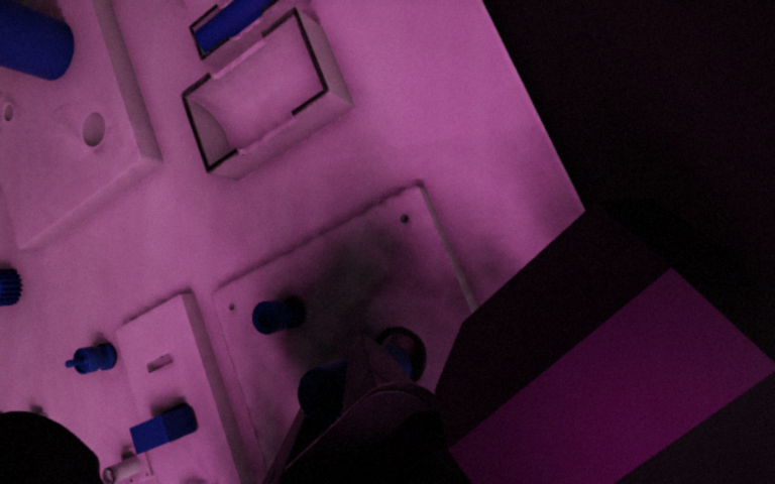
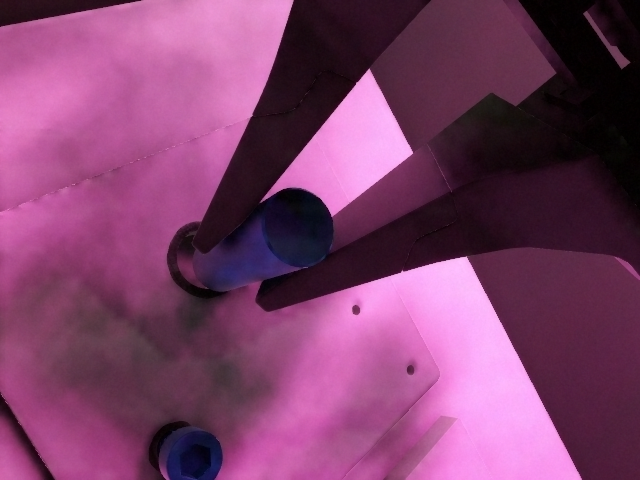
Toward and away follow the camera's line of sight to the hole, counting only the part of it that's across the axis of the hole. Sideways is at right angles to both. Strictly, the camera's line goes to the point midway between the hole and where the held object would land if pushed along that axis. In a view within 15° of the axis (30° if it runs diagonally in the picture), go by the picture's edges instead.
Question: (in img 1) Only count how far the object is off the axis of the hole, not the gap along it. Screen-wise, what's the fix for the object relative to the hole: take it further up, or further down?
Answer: Take it further up on the screen.
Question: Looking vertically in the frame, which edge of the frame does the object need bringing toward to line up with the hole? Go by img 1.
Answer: The top edge
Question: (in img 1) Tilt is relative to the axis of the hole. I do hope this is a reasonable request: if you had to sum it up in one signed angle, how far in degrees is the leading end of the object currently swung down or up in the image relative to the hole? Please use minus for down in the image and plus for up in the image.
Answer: -2°
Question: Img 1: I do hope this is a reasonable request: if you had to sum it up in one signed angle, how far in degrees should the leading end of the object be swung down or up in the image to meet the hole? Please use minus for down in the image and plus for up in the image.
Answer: +2°
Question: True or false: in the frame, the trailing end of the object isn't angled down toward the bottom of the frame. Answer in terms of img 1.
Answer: True
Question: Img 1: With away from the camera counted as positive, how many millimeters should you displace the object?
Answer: -3 mm
